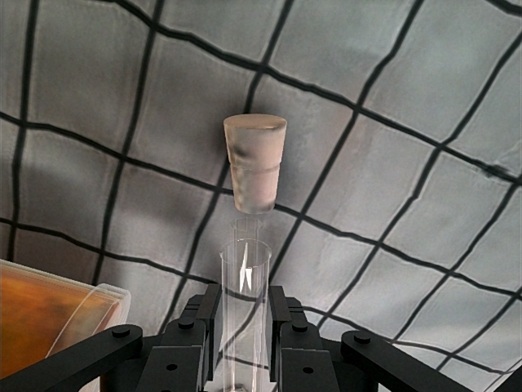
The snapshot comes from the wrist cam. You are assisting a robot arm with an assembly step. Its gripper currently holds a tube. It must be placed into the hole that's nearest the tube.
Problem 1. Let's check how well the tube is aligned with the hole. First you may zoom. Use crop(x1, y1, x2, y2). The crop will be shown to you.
crop(170, 160, 310, 300)
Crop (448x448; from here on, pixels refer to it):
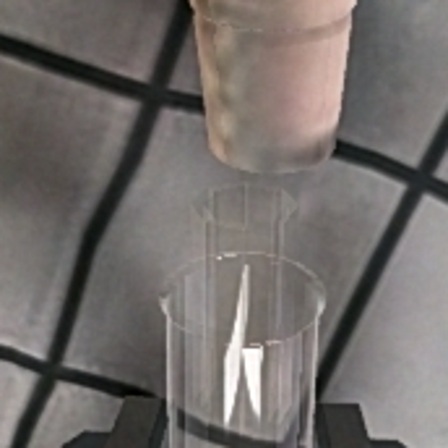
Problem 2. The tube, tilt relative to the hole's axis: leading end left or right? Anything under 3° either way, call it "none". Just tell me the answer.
none
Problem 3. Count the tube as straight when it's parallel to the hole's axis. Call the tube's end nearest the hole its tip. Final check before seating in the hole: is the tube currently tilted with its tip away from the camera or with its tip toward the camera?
It is tilted with its tip 3° away from the camera.
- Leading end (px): [245, 204]
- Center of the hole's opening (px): [272, 144]
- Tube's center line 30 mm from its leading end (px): [241, 408]
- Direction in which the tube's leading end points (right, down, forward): [0.03, -0.92, -0.39]
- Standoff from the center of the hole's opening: 8 mm
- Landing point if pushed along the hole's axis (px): [244, 144]
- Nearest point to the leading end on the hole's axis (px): [272, 205]
